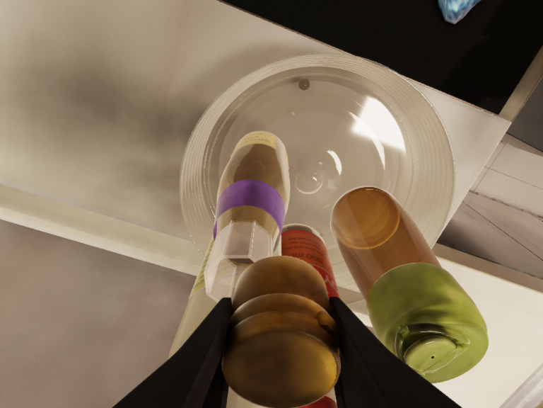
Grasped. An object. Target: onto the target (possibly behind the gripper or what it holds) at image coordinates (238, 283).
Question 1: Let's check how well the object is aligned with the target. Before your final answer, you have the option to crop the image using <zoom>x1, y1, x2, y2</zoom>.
<zoom>130, 178, 360, 408</zoom>
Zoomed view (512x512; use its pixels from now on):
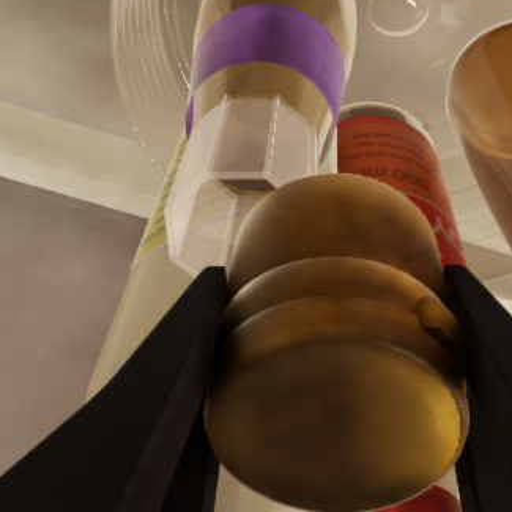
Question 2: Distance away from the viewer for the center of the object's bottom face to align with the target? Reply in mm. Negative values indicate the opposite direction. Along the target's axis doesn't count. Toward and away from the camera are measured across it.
3.4
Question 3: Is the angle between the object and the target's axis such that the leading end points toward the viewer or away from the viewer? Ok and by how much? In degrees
0°
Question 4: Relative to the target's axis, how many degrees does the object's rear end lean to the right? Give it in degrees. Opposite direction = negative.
-1
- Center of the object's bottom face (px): [335, 256]
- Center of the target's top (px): [240, 235]
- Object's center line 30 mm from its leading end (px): [335, 411]
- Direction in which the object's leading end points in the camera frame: [0.03, -0.41, 0.91]
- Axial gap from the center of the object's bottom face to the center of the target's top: 7.9 mm
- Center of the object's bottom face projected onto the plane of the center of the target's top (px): [335, 227]
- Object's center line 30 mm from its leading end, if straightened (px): [338, 409]
